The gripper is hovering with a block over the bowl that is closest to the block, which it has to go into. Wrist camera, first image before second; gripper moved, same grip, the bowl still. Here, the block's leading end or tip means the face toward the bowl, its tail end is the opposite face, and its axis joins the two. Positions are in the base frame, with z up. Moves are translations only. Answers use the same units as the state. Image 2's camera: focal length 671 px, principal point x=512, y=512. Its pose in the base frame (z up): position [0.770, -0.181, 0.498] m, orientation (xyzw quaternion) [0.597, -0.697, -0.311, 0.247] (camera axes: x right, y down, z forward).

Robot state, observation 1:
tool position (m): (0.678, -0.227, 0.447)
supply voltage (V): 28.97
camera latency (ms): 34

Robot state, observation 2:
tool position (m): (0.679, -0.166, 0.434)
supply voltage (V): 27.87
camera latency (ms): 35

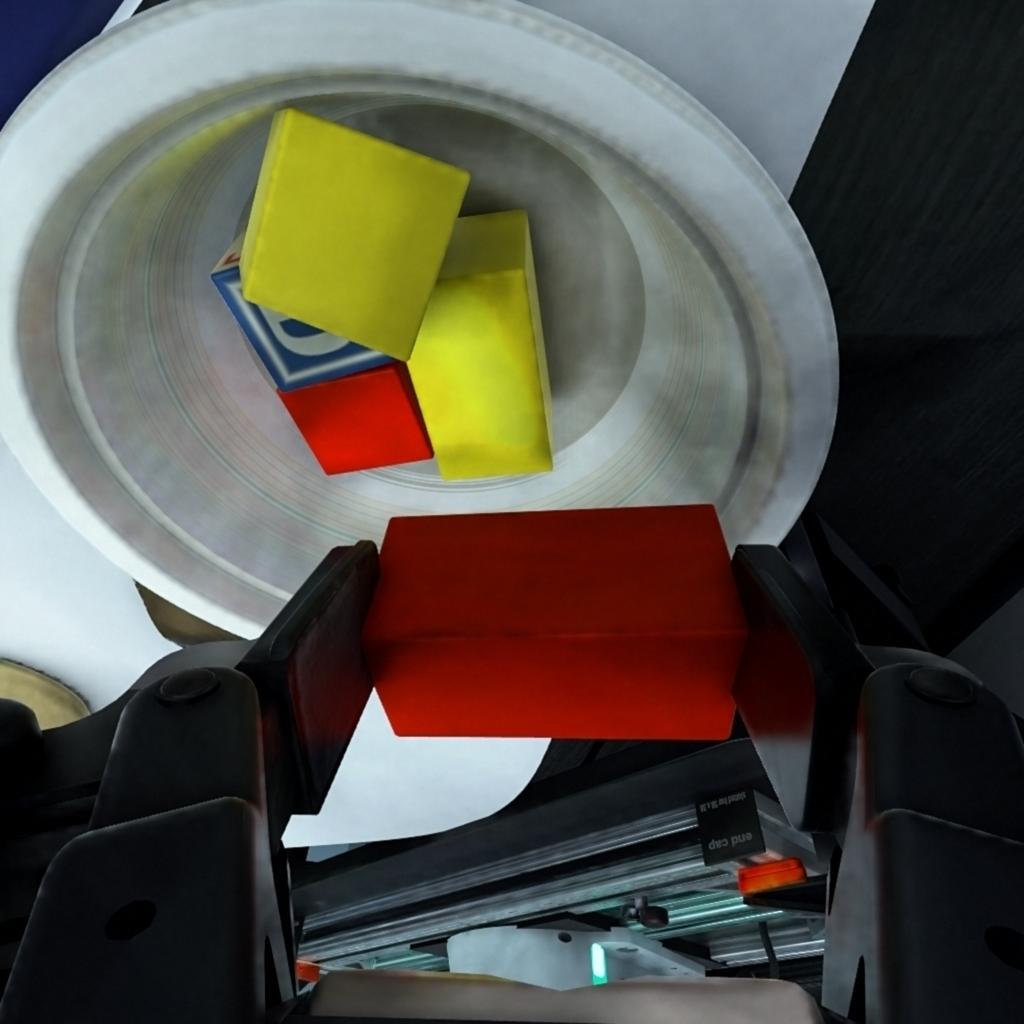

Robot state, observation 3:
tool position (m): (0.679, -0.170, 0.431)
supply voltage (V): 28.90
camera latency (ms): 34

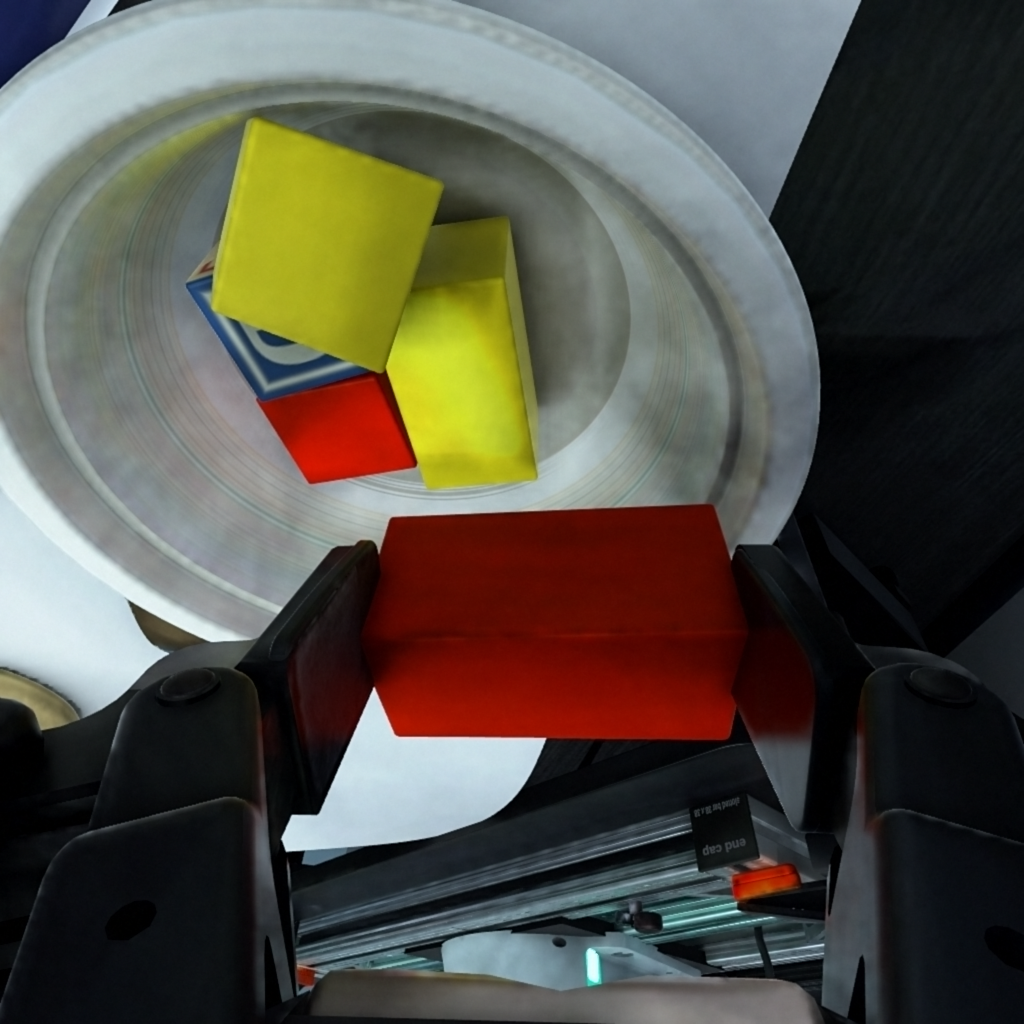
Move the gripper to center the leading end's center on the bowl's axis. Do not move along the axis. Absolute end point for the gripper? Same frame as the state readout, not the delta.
(0.691, -0.140, 0.431)
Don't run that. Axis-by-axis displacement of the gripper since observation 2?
(0.000, -0.004, -0.003)
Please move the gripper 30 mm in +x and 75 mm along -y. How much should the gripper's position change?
(0.030, -0.075, 0.000)
